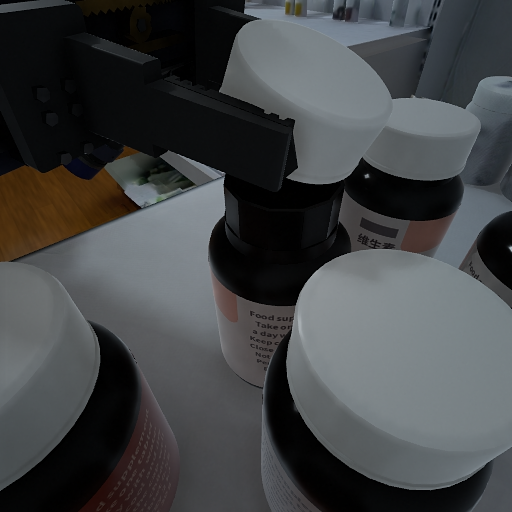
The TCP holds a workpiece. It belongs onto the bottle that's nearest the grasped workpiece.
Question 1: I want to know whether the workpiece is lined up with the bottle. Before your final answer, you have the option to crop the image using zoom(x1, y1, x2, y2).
zoom(150, 0, 410, 260)
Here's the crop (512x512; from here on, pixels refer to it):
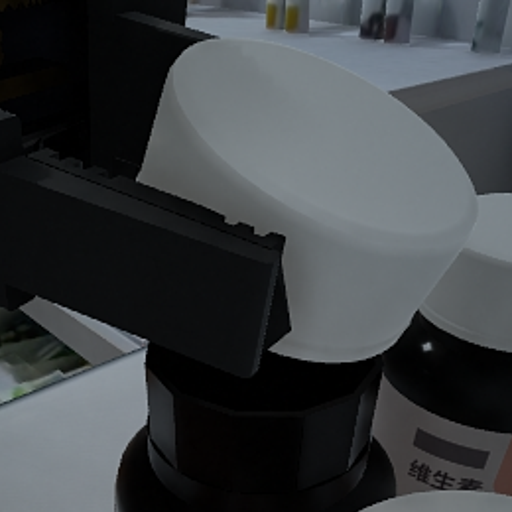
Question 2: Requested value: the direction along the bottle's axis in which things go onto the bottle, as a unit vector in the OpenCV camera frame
[0.01, 0.73, 0.69]
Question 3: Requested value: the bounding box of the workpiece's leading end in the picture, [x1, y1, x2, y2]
[130, 155, 408, 362]
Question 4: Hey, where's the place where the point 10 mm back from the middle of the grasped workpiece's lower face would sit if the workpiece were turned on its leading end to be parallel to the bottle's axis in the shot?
[281, 182]
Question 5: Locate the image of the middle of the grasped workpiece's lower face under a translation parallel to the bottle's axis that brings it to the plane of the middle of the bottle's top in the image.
[270, 345]
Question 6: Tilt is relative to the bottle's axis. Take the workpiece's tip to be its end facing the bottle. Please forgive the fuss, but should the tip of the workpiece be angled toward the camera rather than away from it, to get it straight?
Yes
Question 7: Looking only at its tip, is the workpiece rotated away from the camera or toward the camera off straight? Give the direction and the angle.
Away from the camera, 11°
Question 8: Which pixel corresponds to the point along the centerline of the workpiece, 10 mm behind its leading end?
[304, 193]
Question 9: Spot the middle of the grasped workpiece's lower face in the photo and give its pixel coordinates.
[277, 249]
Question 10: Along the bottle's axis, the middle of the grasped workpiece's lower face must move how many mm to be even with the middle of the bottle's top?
17.0 mm
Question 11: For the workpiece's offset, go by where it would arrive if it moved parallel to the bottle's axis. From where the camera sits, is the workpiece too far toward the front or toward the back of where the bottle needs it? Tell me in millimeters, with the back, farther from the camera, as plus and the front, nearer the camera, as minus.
+1.2 mm
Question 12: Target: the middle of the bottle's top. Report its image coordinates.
[261, 348]
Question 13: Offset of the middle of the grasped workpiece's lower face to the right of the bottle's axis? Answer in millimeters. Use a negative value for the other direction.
+1.5
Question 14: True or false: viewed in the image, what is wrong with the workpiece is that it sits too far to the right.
True
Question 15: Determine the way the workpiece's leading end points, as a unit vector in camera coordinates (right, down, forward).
[-0.32, 0.52, 0.79]
